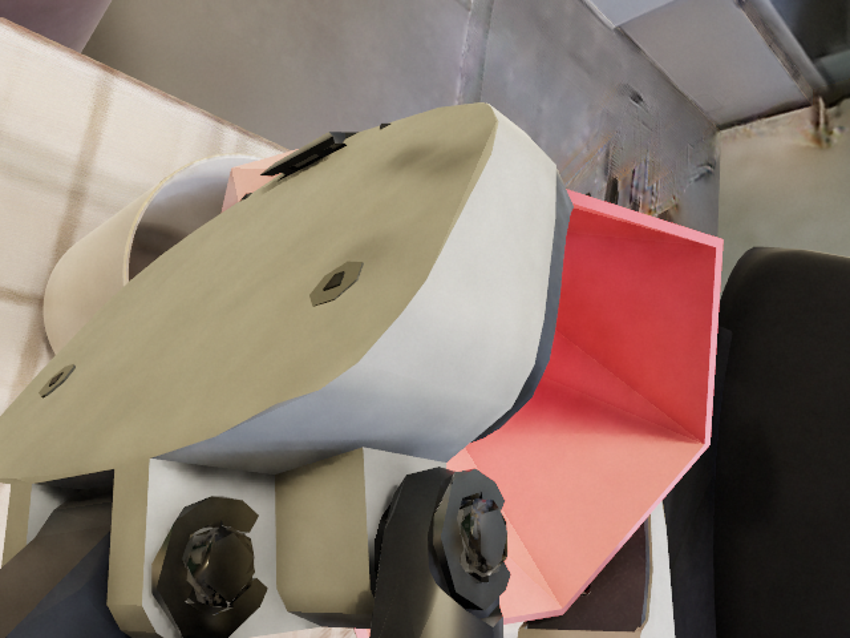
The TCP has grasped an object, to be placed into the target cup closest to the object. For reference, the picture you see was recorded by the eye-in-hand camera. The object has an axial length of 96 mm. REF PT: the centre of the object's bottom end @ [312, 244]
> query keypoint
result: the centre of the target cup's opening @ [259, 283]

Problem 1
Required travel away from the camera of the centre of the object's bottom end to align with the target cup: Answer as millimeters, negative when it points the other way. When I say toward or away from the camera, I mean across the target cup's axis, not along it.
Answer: -3

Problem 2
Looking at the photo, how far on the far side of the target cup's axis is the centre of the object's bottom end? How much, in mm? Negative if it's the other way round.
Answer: 3

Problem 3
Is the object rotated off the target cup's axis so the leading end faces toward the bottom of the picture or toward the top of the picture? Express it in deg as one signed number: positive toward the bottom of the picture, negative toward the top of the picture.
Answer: -21

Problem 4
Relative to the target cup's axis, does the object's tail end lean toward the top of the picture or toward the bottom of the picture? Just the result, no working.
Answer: Down

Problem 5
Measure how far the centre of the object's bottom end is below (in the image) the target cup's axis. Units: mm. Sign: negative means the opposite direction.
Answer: -6

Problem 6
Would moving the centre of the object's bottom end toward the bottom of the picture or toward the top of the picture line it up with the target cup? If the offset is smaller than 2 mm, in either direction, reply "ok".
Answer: Down

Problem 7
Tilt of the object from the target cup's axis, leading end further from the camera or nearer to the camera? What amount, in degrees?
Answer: 20° further

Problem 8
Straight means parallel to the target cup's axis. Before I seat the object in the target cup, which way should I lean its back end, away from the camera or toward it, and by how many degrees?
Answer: Away from the camera, by 20 degrees.
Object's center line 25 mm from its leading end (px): [349, 274]
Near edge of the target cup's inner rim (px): [133, 316]
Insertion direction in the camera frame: [-0.68, 0.07, 0.73]
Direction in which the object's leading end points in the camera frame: [-0.46, -0.36, 0.81]
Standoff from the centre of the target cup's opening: 26 mm
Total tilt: 28°
